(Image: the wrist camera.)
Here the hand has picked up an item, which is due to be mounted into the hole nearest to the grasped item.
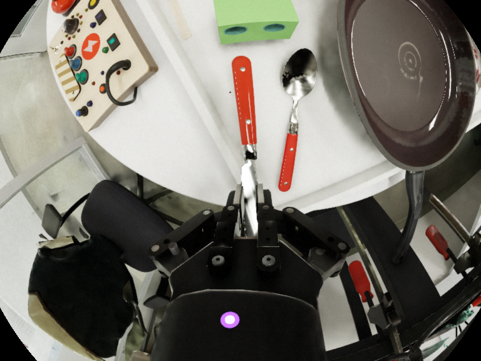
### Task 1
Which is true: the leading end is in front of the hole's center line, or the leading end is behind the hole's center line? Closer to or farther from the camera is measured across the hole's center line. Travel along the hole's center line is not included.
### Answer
behind
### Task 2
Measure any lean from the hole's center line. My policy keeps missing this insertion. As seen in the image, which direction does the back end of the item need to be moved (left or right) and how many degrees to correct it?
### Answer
Right, 4 degrees
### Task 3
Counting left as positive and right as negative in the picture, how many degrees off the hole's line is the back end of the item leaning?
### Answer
4°
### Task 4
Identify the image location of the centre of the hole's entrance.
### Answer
(235, 30)
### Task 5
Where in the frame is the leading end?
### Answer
(240, 56)
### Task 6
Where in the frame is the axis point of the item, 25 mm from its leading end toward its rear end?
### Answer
(242, 79)
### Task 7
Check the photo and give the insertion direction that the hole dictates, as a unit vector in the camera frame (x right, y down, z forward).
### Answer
[-0.17, -0.97, -0.18]
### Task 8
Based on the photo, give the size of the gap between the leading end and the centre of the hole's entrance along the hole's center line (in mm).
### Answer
23.6
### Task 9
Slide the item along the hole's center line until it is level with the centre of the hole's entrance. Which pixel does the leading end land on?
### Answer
(236, 37)
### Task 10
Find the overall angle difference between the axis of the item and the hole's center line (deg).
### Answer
5
